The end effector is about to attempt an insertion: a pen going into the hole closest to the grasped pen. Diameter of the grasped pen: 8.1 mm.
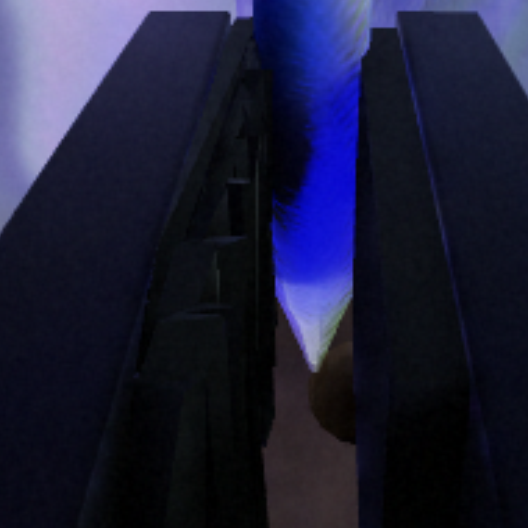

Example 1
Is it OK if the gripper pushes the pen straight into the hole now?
Not yet. Shift the pen 6.0 mm to the right and 2.0 mm nearer to the camera. Then slide it straight in.
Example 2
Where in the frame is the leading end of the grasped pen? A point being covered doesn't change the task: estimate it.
[314, 367]
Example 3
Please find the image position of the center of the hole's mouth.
[366, 391]
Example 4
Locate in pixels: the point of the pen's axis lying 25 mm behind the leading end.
[313, 250]
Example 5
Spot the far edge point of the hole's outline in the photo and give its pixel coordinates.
[370, 339]
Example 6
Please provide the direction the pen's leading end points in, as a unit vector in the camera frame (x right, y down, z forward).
[0.01, 0.65, 0.76]
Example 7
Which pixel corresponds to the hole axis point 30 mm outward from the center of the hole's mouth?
[385, 257]
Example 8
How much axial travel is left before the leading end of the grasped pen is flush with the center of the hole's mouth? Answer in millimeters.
1.0 mm
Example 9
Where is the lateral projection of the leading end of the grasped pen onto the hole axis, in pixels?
[367, 388]
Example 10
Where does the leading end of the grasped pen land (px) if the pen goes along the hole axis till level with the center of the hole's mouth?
[314, 371]
